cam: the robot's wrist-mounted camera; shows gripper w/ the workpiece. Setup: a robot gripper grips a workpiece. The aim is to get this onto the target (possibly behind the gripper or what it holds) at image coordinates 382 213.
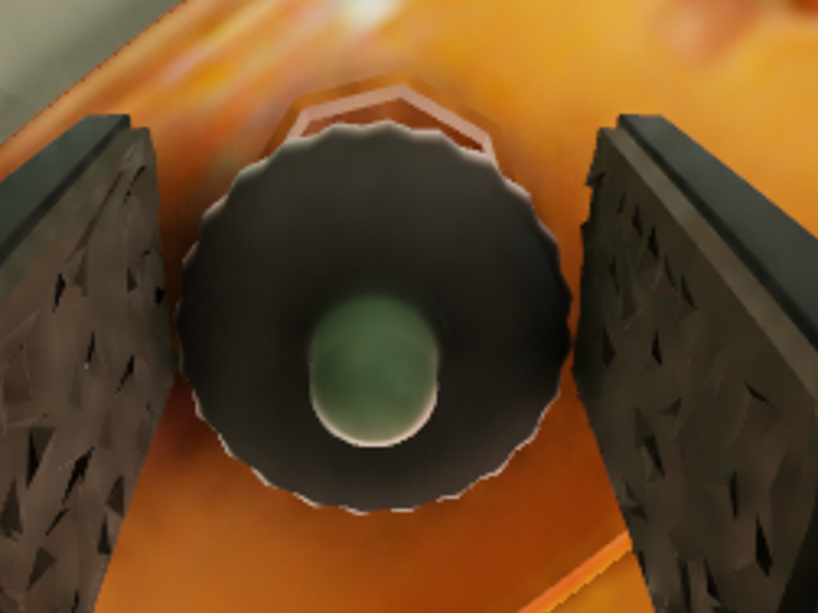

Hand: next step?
Swing the workpiece's upper end 16° up in the image, pivoting on its leading end. Shift the workpiece 10 mm up in the image. Then push it straight on.
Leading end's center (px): (373,308)
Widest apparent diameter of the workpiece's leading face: 374 px
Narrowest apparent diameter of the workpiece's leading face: 359 px
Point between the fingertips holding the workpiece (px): (373,259)
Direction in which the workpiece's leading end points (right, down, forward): [-0.01, -0.20, 0.98]
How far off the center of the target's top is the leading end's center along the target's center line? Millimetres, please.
Can't tell exactly from nearly end-on: about 1 to 12 mm. A look from the side would settle it.
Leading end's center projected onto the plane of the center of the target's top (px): (375,308)
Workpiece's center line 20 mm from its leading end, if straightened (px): (368,307)
